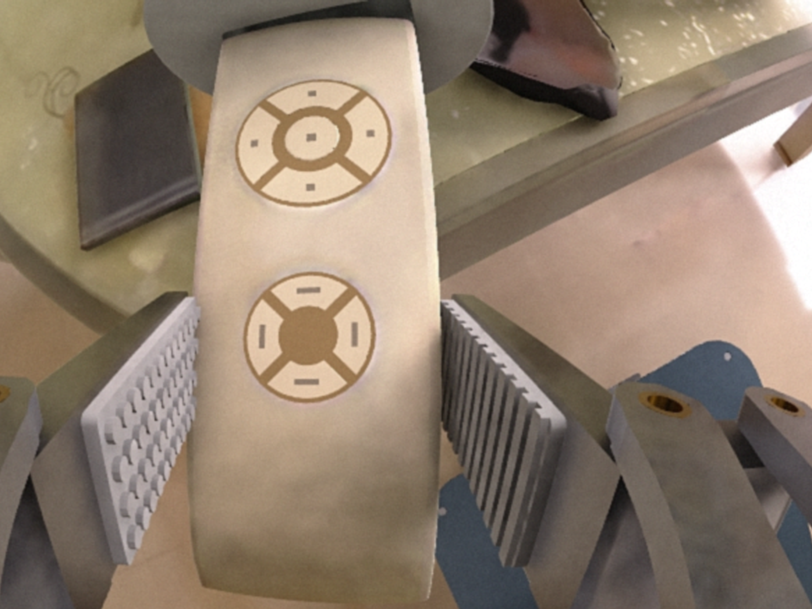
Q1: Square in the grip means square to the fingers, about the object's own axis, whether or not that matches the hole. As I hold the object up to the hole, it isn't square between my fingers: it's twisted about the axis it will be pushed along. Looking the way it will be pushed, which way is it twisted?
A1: Counterclockwise
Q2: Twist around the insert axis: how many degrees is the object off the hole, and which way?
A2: 7.5°, clockwise
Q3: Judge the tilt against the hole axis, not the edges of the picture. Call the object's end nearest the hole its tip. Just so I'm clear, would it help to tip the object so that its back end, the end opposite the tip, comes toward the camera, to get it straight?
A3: No
